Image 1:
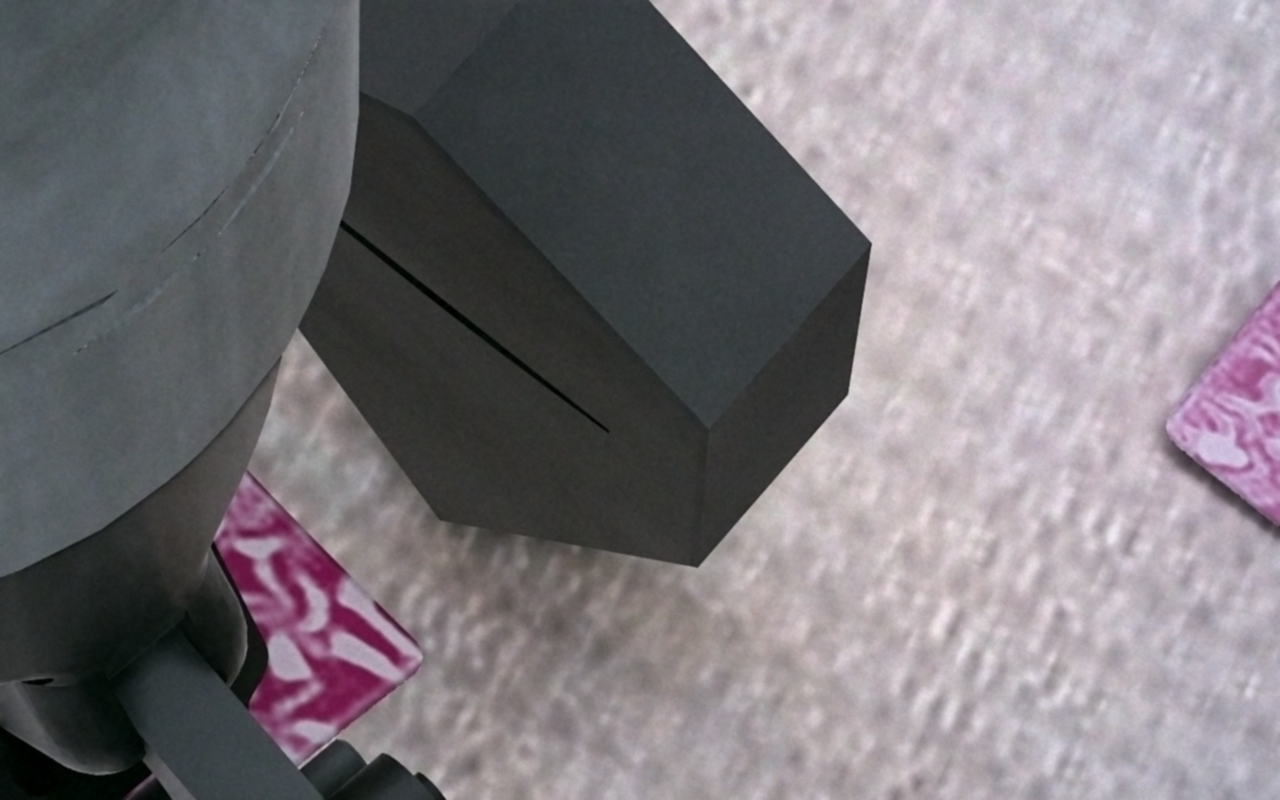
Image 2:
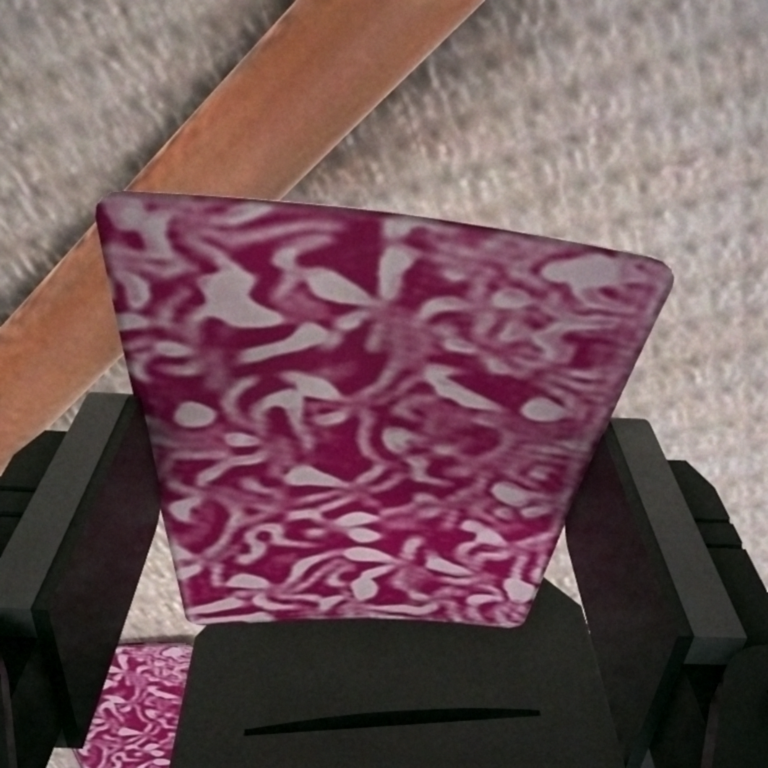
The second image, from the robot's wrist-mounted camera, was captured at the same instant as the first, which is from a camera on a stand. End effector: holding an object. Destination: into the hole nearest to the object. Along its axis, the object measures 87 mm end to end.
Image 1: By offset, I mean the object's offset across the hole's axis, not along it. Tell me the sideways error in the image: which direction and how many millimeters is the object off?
Right, 2.5 mm

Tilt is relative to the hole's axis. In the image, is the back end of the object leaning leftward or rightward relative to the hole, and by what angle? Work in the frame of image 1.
Leftward, 10°

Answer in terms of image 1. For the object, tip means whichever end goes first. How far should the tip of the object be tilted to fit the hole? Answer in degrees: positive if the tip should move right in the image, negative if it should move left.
-10°

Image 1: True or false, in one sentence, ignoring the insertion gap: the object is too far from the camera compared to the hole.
False, it is not too far from the camera.

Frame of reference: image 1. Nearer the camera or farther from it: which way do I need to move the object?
Farther from it.

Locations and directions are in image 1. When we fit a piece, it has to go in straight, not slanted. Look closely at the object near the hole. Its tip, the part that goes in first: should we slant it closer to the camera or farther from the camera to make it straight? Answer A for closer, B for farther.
A

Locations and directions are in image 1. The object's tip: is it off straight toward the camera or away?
Away, by 12°.
